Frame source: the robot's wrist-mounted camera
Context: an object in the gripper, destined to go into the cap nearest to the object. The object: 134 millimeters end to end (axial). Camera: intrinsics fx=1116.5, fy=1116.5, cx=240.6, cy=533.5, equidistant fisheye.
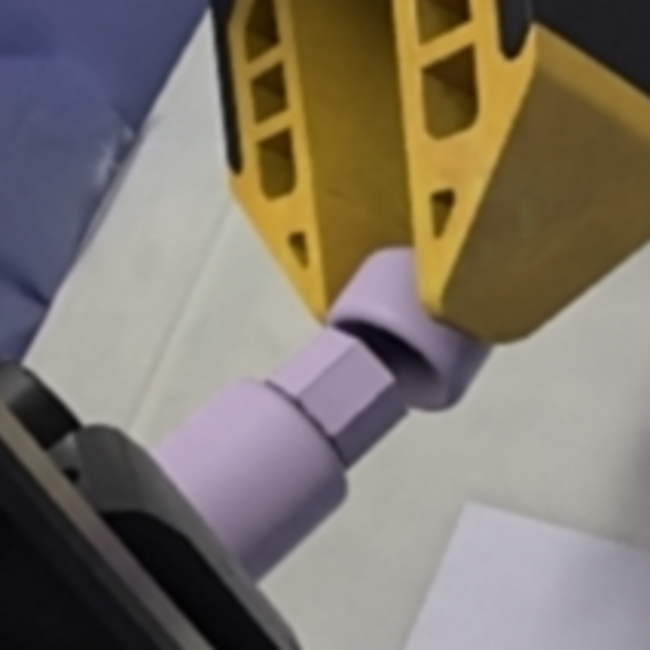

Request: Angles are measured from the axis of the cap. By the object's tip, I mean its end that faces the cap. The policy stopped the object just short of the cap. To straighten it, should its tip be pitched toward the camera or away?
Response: Its tip should be pitched away from the camera.

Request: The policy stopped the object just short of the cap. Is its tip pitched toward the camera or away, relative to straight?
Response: Its tip is pitched toward the camera.

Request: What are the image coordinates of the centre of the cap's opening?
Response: (389, 365)

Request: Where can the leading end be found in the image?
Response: (363, 375)

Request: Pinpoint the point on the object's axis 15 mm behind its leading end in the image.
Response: (282, 448)

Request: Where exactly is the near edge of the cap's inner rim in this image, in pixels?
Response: (406, 340)

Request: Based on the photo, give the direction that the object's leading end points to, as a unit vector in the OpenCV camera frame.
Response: [0.72, -0.67, 0.18]

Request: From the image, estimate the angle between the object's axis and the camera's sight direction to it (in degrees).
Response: 70

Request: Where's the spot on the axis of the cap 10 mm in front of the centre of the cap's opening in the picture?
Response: (350, 421)

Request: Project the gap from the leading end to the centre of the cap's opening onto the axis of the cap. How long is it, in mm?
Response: 4 mm

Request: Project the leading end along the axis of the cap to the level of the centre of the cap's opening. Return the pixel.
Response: (377, 354)

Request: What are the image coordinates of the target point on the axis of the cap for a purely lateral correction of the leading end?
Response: (374, 386)

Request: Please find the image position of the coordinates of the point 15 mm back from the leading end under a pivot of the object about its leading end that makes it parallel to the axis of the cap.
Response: (302, 462)
